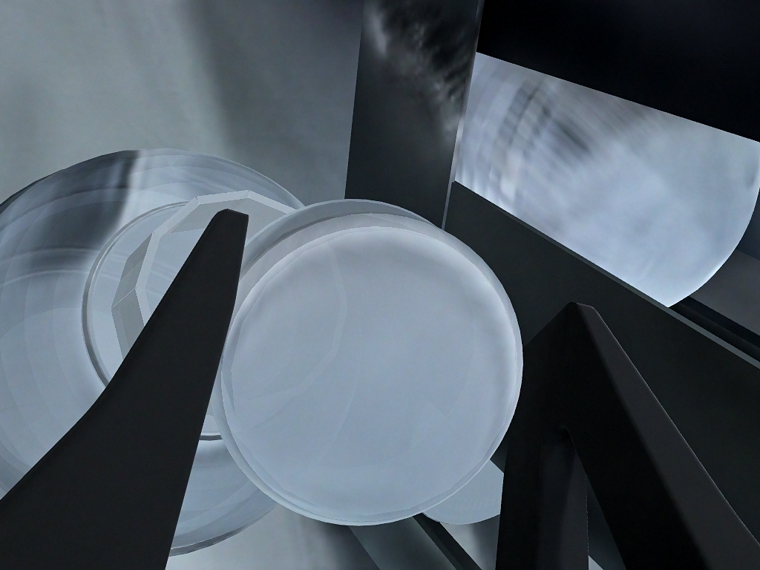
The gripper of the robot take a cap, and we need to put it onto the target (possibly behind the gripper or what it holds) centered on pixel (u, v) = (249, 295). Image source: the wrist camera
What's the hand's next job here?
Swing the cap's tail end 12° toward the top of the picture and 24° away from the viewer, pivoting on its leading end. Move the cap 12.9 mm toward the top of the picture and 4.0 mm toward the viewer. Then slide it straight on.
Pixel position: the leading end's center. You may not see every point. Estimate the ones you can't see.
[352, 343]
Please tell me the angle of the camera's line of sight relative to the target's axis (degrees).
24°
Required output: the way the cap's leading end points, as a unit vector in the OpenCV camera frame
[-0.22, -0.14, 0.97]
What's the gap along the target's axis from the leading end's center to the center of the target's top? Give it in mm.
18.5 mm
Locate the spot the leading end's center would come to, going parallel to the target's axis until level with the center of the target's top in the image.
[299, 359]
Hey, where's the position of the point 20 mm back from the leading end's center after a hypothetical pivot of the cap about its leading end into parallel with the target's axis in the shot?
[427, 320]
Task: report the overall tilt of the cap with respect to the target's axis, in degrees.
26°
